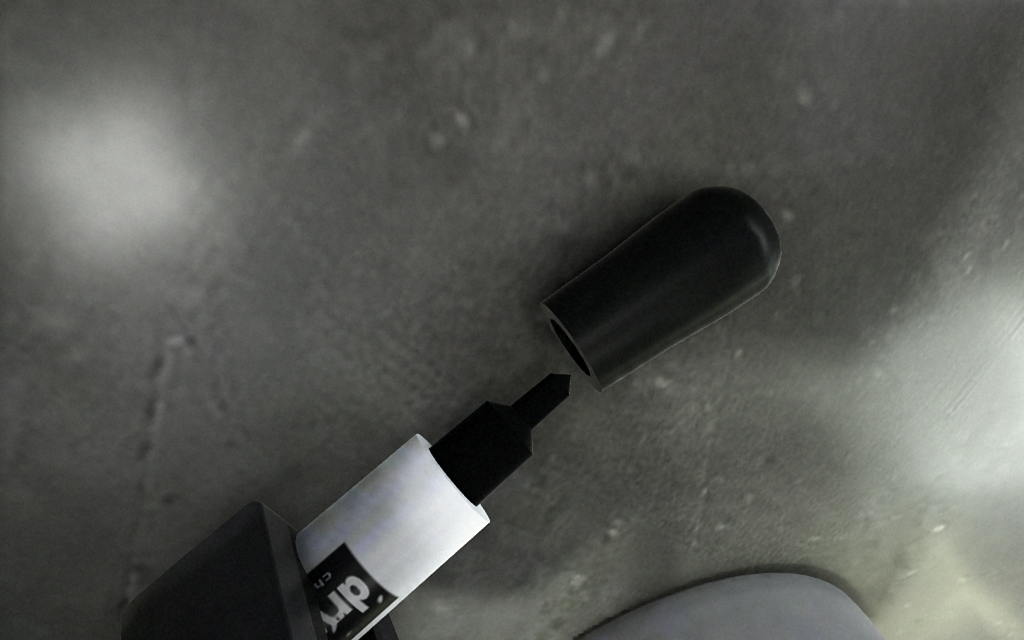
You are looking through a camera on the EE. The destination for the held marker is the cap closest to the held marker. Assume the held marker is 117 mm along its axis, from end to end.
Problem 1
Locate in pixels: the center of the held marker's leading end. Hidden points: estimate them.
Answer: [570, 374]
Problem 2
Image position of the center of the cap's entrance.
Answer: [570, 347]
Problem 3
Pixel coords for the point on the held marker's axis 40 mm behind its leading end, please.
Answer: [340, 574]
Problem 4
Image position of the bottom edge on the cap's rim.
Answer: [589, 376]
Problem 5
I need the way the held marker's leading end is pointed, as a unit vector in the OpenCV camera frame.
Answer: [0.76, -0.64, 0.12]
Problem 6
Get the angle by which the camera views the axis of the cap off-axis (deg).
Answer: 83°
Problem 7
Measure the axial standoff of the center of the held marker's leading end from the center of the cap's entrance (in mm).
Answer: 3.4 mm
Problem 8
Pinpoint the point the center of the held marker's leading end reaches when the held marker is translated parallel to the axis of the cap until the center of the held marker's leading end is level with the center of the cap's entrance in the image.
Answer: [591, 361]
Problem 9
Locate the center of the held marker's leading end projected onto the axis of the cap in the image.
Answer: [551, 359]
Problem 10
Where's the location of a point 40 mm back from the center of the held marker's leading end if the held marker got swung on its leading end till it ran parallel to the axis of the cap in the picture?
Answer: [322, 544]
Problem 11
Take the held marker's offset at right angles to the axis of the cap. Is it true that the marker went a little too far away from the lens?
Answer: No
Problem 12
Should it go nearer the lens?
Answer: No
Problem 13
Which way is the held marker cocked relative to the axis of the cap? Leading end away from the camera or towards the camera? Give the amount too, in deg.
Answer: Away, 2°
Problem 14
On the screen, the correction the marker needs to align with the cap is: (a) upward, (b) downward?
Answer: (a) upward
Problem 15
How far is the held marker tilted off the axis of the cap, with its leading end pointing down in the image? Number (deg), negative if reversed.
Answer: -7
